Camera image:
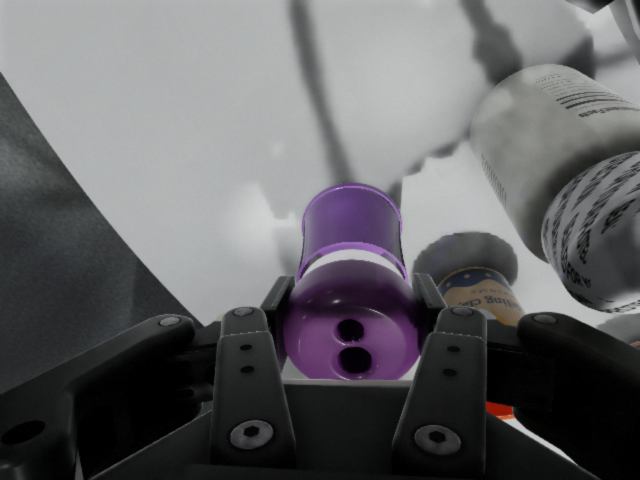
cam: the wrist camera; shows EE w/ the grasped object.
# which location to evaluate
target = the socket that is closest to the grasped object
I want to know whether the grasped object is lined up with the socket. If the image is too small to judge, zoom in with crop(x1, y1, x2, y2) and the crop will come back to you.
crop(280, 150, 490, 360)
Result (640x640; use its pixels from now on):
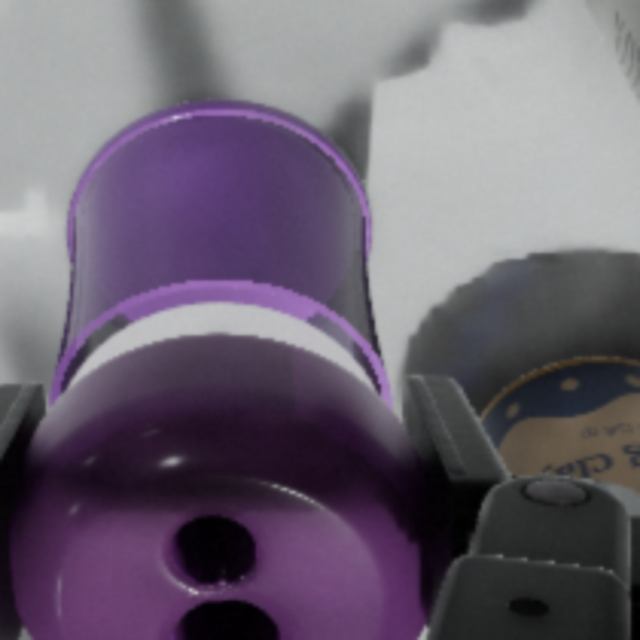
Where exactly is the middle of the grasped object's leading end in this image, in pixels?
[220, 446]
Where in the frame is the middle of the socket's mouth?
[219, 416]
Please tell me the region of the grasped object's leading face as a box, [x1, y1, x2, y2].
[56, 302, 386, 574]
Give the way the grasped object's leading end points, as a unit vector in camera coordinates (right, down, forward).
[0.07, -0.46, 0.89]
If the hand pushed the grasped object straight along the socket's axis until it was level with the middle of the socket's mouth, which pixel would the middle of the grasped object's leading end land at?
[220, 401]
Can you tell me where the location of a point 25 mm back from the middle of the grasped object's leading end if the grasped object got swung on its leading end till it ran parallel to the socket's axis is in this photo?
[221, 612]
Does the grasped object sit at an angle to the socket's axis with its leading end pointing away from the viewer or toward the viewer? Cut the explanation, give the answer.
away
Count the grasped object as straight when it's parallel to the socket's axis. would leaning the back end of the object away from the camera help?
yes
